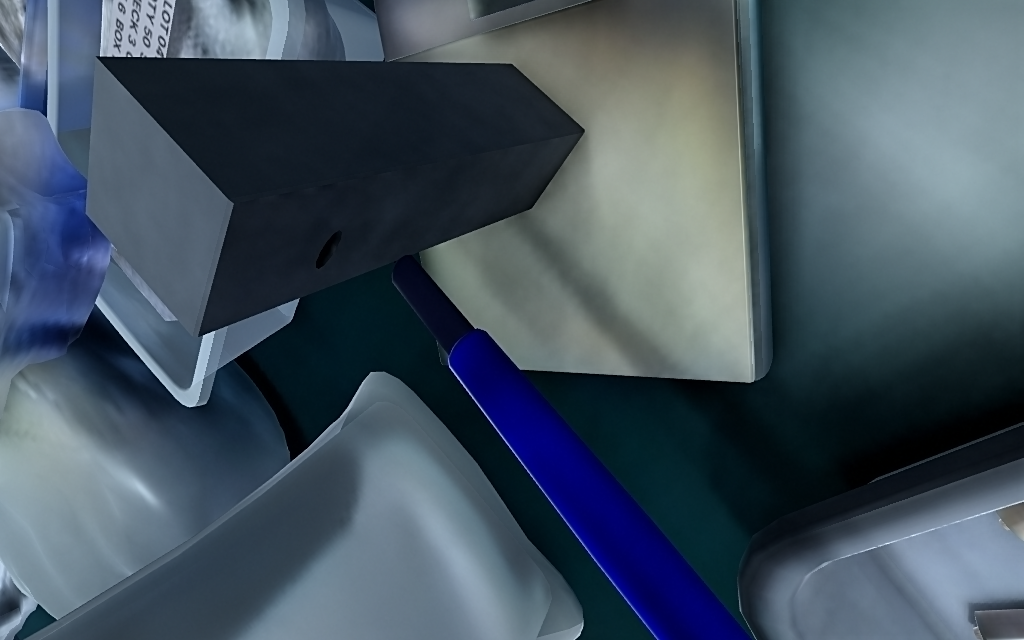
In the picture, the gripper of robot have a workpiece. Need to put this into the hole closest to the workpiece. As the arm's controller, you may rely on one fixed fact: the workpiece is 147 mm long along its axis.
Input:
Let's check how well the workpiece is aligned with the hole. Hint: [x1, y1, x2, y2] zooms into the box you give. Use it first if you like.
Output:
[300, 190, 550, 440]
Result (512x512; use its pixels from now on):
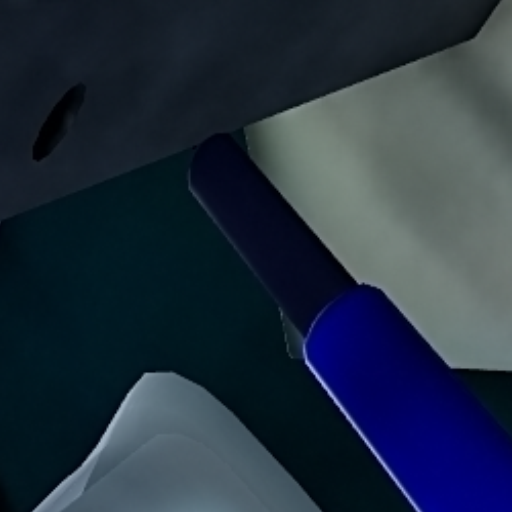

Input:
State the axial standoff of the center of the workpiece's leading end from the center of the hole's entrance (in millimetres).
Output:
7 mm

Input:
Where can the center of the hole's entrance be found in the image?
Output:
(58, 122)

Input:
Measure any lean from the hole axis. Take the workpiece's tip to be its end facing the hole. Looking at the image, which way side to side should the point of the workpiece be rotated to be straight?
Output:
Left

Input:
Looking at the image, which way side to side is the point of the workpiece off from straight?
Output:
Right

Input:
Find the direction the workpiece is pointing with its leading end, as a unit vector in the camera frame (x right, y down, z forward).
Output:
[-0.63, -0.73, 0.26]

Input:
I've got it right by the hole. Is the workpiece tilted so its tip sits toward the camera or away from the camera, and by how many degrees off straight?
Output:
Tip away from the camera, 6°

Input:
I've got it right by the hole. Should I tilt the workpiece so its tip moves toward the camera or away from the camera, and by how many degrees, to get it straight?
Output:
Tip toward the camera, 6°

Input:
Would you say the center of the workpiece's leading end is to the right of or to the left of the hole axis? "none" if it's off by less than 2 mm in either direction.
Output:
right

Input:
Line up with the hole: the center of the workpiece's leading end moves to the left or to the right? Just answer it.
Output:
left

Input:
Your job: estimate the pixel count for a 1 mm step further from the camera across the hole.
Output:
5.7

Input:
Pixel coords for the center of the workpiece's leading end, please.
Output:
(195, 145)

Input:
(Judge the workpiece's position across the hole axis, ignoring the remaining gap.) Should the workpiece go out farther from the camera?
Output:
No

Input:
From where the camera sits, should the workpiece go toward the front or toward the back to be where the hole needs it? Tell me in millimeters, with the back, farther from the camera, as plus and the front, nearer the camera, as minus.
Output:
-7 mm

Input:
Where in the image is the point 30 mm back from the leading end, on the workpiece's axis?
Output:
(411, 410)

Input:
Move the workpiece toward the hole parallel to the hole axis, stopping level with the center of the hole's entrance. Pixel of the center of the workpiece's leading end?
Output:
(144, 93)
